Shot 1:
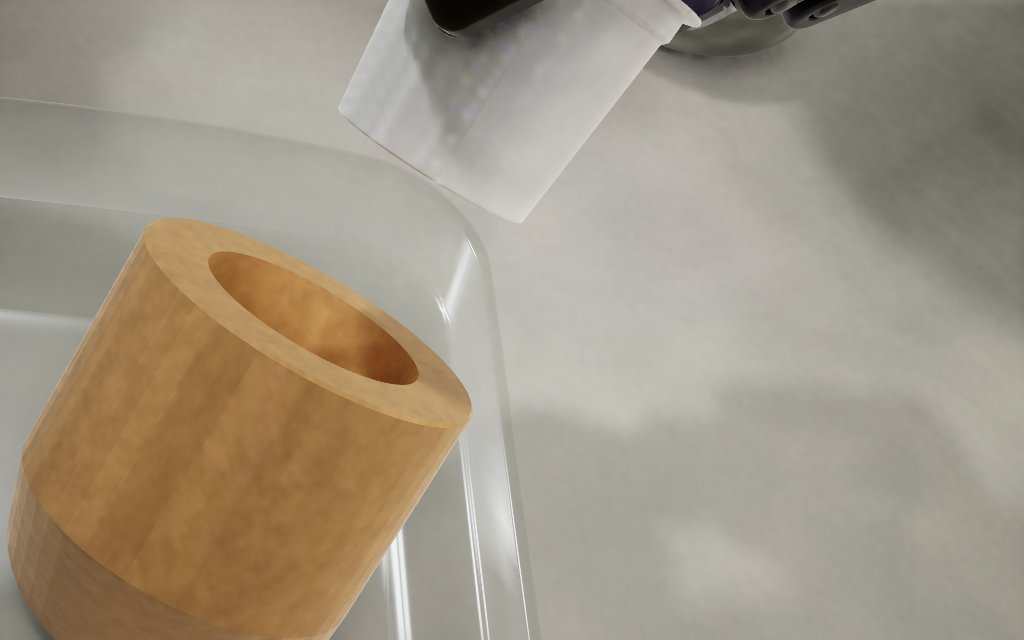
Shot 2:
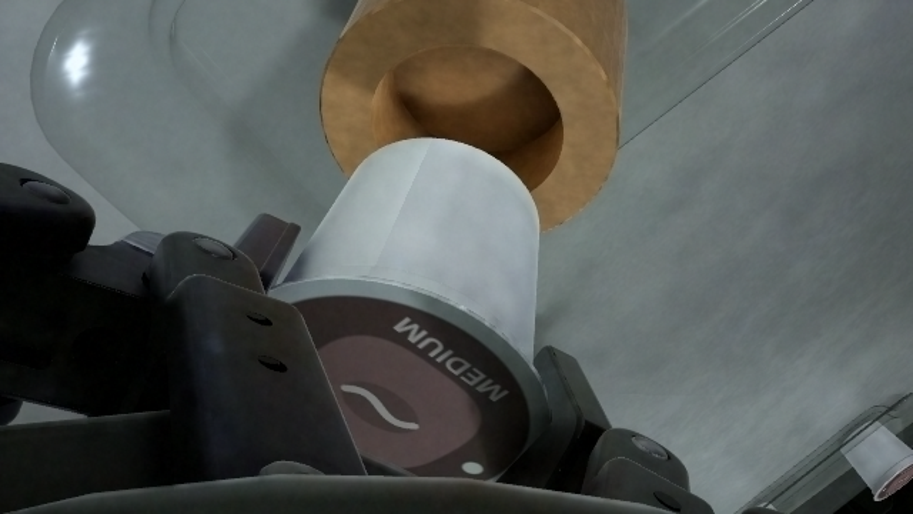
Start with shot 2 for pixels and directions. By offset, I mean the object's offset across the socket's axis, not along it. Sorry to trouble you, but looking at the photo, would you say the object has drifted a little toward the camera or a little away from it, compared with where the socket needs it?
toward
